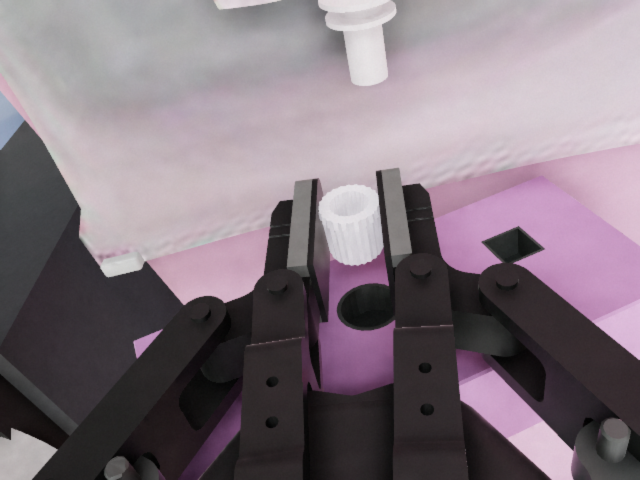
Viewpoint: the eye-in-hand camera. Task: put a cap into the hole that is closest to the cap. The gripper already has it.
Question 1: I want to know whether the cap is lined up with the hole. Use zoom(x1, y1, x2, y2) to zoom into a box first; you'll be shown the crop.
zoom(260, 200, 480, 420)
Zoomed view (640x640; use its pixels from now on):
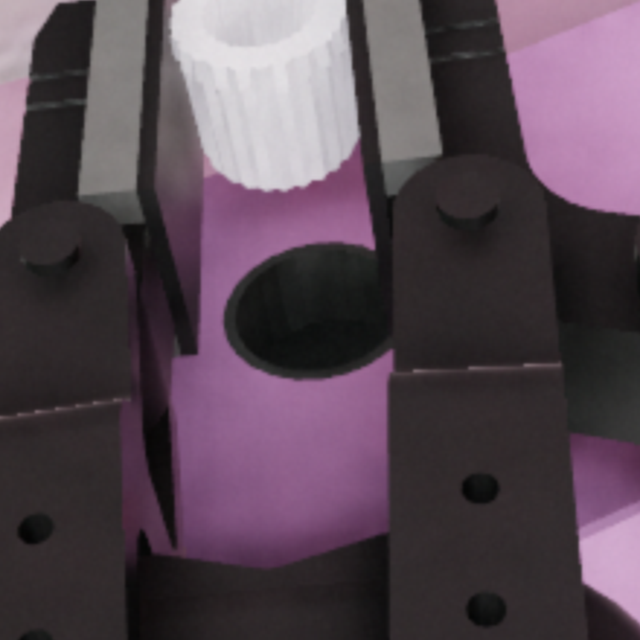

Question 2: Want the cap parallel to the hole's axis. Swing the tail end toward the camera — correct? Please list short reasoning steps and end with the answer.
If it were straight, the cap would be seen about 51° from end-on
It's seen about 48° from end-on
Its tail end leans 51 - 48 = 3° toward the camera, so its leading end points away from the camera
=> No

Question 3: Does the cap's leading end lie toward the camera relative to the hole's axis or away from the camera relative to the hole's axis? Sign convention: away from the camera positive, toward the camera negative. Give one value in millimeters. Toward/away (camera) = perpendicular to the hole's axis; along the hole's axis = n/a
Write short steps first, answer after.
Leading end at (284, 143), hole at (318, 308)
Gap along the axis ≈ 15.5 mm
Pushed straight in, it lands at (307, 256)
Its miss has a component of 53.0 px away from the camera
Scale that way ≈ 6.68 px/mm
Offset = 53.0 / 6.68 = 7.9 mm
=> 7.9
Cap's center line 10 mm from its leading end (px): (269, 68)
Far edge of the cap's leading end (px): (273, 94)
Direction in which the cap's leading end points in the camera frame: [0.18, 0.74, 0.65]
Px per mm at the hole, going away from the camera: 6.9
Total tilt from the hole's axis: 3°
